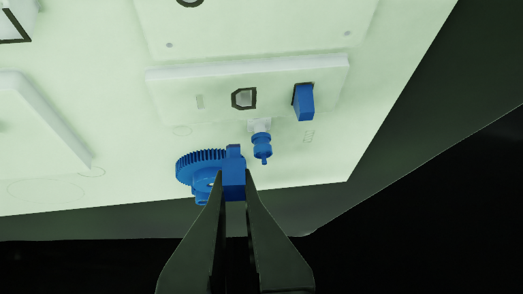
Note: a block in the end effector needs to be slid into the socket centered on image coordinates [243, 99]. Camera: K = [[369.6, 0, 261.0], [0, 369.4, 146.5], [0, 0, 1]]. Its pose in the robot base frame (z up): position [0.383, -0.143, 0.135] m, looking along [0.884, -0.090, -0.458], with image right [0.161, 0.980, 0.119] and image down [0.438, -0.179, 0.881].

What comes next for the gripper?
Tilt the block's tail end 3° right and 4° to the far side, pivoting on its leading end. Shift the block 9.7 mm right and 0.7 mm to the far side. Then guide it straight in.

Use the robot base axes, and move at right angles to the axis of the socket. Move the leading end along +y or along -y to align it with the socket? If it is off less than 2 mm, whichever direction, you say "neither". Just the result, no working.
+y

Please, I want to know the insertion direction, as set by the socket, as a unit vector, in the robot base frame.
[0.00, 0.00, -1.00]

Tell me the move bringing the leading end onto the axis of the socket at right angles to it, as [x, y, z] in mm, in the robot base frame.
[2.3, 9.4, 0.0]

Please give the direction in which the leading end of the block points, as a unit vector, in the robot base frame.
[0.08, 0.04, -1.00]

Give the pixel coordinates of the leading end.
(233,151)

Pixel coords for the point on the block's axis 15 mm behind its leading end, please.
(233,174)

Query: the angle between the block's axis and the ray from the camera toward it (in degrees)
59

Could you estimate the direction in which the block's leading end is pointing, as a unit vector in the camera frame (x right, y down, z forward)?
[-0.06, -0.85, 0.52]

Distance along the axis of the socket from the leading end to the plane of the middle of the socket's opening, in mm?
36.1 mm

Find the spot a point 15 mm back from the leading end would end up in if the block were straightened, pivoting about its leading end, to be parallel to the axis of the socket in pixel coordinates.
(235,175)

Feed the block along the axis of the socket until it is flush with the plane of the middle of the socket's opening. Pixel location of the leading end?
(228,100)
